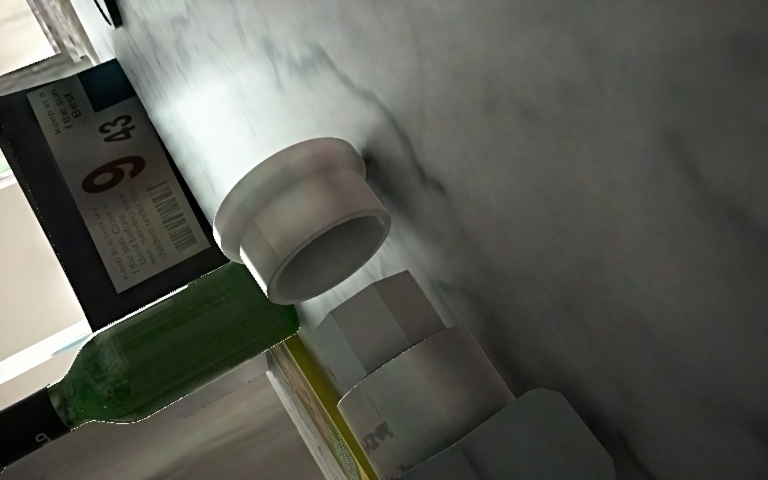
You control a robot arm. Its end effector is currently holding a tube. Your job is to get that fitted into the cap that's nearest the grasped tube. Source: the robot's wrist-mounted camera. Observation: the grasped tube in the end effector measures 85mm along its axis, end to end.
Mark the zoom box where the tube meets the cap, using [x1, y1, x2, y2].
[150, 170, 460, 480]
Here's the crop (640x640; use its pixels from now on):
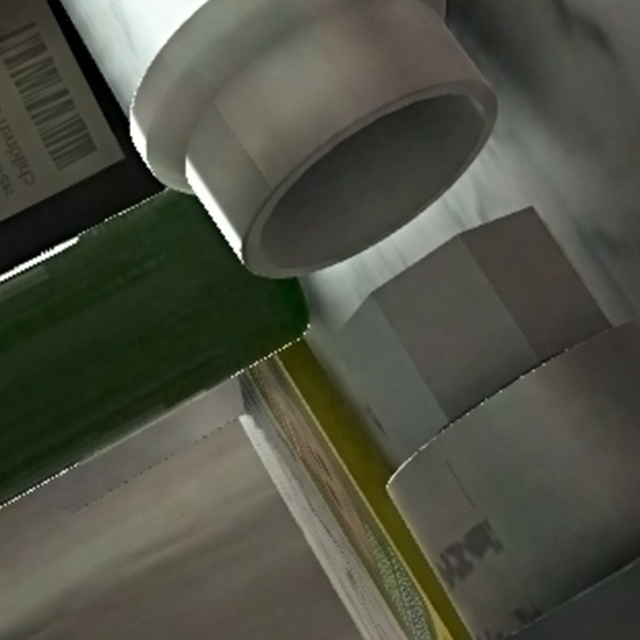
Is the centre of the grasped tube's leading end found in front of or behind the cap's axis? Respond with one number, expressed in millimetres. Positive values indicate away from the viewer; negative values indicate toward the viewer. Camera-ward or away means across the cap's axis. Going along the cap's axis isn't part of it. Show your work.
Leading end at (442, 279), cap at (375, 184)
Gap along the axis ≈ 10.6 mm
Pushed straight in, it lands at (381, 194)
Its miss has a component of 11.6 px away from the viewer
Scale that way ≈ 3.87 px/mm
Offset = 11.6 / 3.87 = 3.0 mm
So: 3.0
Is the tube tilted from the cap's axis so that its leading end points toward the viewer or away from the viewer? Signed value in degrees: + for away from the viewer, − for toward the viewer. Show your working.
If it were straight, the tube would be seen about 73° from end-on
It's seen about 76° from end-on
Its rear end leans 76 - 73 = 3° away from the viewer, so its leading end points toward the viewer
So: -3
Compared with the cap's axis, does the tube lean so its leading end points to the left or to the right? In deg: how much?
3° right
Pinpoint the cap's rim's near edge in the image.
(343, 139)
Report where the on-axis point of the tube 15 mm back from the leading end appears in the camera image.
(526, 414)
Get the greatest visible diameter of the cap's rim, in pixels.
265
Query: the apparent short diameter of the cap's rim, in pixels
100
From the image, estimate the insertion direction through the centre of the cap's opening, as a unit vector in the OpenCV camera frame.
[-0.56, -0.75, 0.36]
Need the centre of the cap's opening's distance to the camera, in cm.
13.2 cm
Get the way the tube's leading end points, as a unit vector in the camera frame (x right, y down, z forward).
[-0.53, -0.80, 0.30]
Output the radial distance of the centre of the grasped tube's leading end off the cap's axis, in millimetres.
3.0
